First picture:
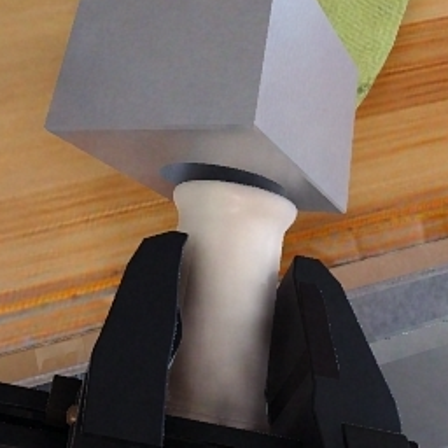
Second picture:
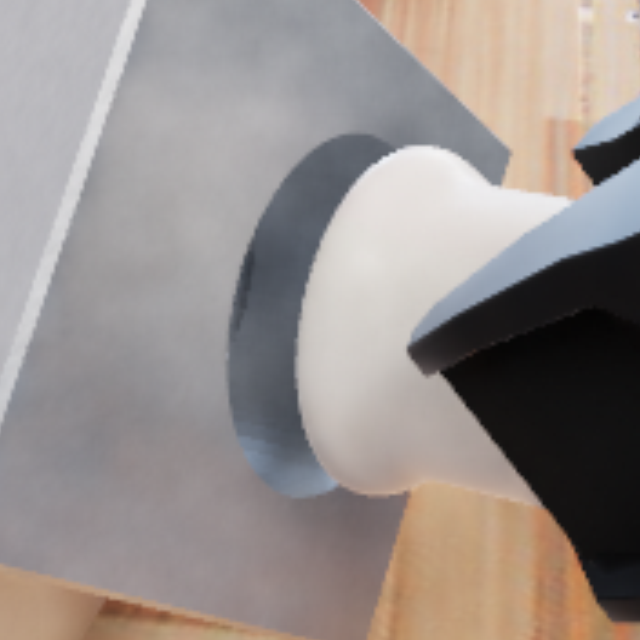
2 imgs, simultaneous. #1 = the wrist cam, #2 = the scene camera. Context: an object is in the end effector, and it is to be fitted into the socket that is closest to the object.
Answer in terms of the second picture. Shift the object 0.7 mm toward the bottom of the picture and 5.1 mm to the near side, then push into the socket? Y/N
Yes. It's already straight, so go ahead.
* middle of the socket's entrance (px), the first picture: [221, 183]
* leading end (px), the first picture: [234, 197]
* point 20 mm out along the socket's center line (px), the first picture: [208, 266]
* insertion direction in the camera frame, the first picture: [0.20, -0.91, 0.36]
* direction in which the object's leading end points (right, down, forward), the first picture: [0.20, -0.91, 0.36]
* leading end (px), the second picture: [388, 318]
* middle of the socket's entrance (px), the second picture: [337, 316]
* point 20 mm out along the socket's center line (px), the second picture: [550, 361]
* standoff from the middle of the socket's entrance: 2.0 mm
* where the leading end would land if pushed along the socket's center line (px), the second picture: [369, 314]
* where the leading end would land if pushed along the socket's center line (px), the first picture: [236, 189]
